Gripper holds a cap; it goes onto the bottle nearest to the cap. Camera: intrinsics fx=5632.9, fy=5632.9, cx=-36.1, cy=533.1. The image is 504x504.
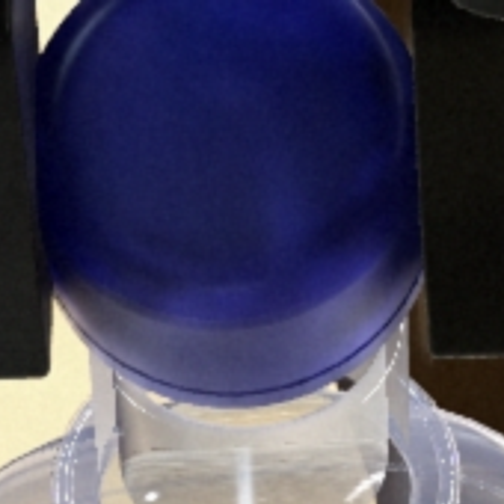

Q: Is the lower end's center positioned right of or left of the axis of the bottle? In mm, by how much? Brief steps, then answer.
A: Lower end at [236, 217], bottle at [247, 321]
Gap along the axis ≈ 11.4 mm
Pushed straight on, it lands at [241, 316]
Its miss has a component of 5.4 px left
Scale that way ≈ 12.77 px/mm
Offset = 5.4 / 12.77 = 0.4 mm
So: 0.4 mm left
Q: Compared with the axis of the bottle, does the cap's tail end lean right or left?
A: Left
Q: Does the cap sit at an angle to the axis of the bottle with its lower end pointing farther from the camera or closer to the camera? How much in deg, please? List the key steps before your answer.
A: If it were straight, the cap would be seen about 43° from end-on
It's seen about 18° from end-on
Its tail end leans 43 - 18 = 25° closer to the camera, so its lower end points farther from the camera
So: 25 degrees farther
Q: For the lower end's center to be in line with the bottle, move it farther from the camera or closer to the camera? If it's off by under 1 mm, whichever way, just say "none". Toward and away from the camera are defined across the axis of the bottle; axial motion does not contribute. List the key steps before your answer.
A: Lower end at [236, 217], bottle at [247, 321]
Gap along the axis ≈ 11.4 mm
Pushed straight on, it lands at [241, 316]
Its miss has a component of 5.2 px farther from the camera
Scale that way ≈ 9.52 px/mm
Offset = 5.2 / 9.52 = 0.5 mm
So: none
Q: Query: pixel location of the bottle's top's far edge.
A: [240, 202]
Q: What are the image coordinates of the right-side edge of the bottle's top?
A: [409, 312]
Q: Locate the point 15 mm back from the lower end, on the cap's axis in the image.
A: [226, 156]
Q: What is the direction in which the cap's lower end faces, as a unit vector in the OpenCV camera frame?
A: [0.10, 0.25, 0.96]
